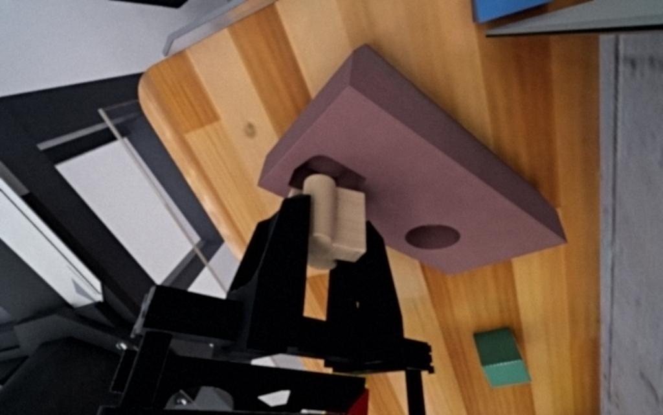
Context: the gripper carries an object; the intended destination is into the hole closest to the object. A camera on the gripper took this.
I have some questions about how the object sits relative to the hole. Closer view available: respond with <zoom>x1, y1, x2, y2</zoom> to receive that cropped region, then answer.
<zoom>250, 110, 420, 280</zoom>
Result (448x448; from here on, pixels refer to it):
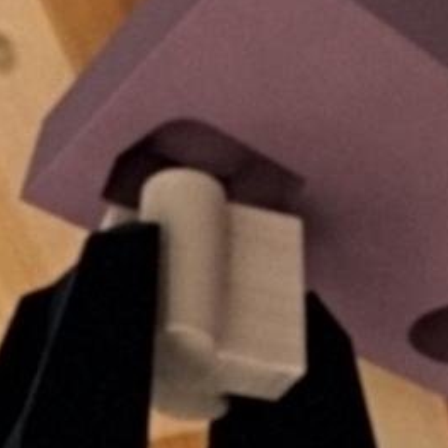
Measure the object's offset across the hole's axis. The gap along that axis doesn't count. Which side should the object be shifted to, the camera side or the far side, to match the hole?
The far side, 2 mm.
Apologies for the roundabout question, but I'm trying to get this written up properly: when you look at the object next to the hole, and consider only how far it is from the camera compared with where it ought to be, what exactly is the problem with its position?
It's too close to the camera
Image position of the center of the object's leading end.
[193, 231]
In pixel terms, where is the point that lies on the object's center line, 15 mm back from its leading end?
[188, 314]
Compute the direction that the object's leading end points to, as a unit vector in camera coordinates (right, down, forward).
[0.04, -0.84, 0.54]
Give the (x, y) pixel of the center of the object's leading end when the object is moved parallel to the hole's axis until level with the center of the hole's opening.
[201, 183]
